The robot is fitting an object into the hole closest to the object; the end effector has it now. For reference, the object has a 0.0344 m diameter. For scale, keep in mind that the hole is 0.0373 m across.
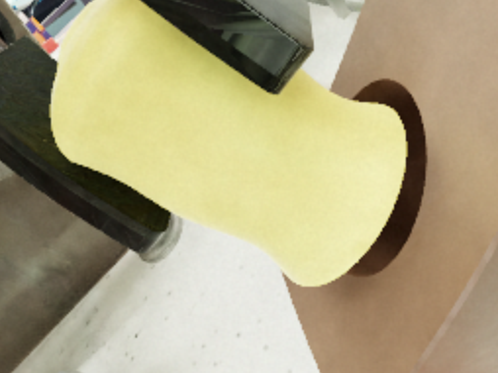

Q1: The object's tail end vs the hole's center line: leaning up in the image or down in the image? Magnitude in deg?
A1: 16° up

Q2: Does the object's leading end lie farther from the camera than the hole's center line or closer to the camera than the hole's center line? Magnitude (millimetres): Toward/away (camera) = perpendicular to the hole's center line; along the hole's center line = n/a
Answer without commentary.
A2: 3.1 mm closer

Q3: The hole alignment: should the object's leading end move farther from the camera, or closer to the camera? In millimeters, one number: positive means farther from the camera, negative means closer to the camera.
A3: 3.1

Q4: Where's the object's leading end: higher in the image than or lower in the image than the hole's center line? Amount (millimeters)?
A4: 3.6 mm lower

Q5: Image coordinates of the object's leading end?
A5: [336, 192]

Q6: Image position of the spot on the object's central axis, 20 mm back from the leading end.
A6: [234, 136]

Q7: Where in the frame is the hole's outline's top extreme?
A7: [378, 79]

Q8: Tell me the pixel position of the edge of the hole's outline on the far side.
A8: [322, 171]

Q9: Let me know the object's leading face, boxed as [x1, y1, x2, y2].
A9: [280, 105, 409, 287]

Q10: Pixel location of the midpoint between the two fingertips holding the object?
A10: [226, 138]

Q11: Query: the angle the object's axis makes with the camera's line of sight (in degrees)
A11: 61

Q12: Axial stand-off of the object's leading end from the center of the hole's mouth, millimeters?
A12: 6.3 mm

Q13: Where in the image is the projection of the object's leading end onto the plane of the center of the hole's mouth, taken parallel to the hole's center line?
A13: [368, 197]

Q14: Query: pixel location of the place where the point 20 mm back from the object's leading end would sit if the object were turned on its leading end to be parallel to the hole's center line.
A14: [221, 168]

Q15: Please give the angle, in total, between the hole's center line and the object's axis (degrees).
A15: 16
